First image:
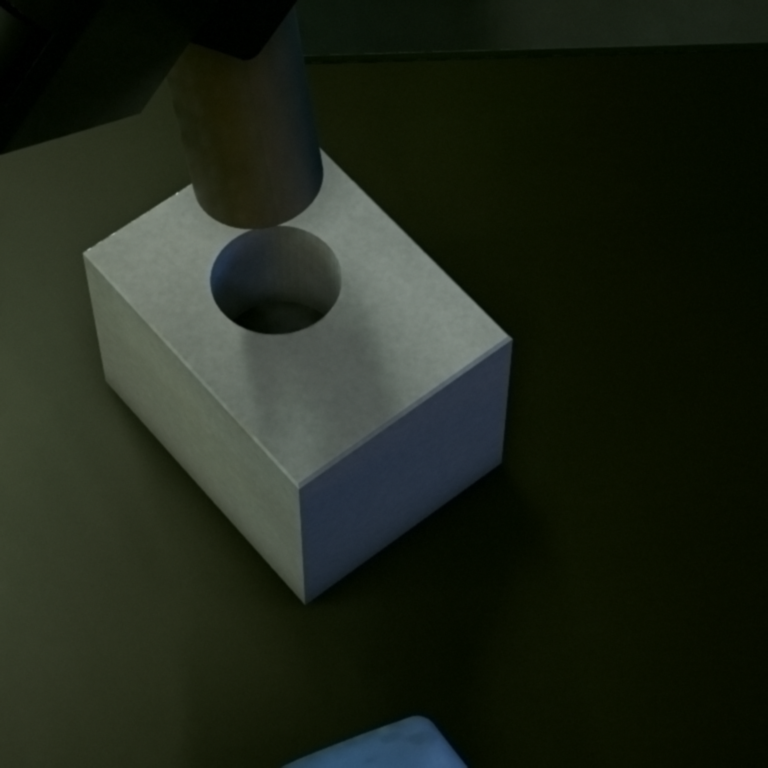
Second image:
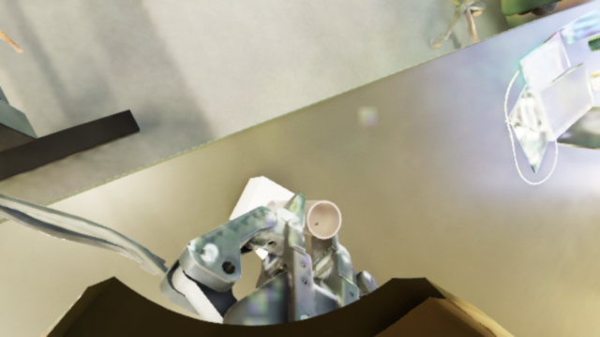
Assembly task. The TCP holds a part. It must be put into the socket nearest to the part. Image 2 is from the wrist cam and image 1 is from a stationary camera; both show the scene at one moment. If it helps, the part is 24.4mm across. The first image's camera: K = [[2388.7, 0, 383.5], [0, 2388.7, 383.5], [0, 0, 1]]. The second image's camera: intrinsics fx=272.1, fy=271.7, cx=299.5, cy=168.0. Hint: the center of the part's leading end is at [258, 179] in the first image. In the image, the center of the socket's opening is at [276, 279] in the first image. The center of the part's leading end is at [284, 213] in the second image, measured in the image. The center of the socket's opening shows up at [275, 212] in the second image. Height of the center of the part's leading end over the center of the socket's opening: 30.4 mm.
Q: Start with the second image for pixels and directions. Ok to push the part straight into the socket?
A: Not yet. Tilt the part's rear end 7° farther from the camera, pivoting on its leading end. Shift the part 2.9 mm farther from the camera. Then guide it straight in.
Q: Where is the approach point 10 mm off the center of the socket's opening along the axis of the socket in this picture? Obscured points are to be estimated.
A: [279, 212]
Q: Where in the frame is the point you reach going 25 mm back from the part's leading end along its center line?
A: [293, 214]
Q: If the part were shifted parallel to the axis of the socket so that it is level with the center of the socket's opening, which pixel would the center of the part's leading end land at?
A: [273, 211]
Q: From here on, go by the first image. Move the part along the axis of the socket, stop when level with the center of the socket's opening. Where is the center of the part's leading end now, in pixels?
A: [264, 271]
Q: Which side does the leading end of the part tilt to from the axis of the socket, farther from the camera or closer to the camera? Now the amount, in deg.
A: 4° closer
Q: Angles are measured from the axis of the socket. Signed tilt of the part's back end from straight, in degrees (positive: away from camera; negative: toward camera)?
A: +4°
